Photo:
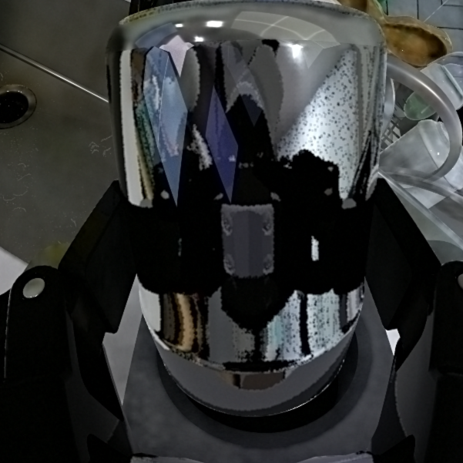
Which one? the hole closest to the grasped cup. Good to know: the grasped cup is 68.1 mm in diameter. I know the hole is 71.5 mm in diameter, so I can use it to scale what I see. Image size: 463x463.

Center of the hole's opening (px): (264, 340)
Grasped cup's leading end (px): (253, 329)
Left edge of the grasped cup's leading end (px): (162, 324)
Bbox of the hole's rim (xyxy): [170, 271, 357, 432]
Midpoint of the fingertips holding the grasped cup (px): (250, 194)
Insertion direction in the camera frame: [-0.03, 0.79, 0.61]
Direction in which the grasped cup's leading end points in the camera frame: [0.00, 0.84, 0.54]
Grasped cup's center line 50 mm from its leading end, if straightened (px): (254, 219)
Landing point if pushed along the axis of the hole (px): (253, 338)
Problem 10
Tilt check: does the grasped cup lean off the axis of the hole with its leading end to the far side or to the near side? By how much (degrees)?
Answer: Near side, 5°
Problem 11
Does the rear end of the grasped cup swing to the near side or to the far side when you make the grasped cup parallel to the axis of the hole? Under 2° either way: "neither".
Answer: Near side
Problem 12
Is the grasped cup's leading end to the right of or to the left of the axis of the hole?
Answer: Left
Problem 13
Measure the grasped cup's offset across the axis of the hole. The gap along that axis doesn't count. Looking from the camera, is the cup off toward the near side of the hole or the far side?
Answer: Far side
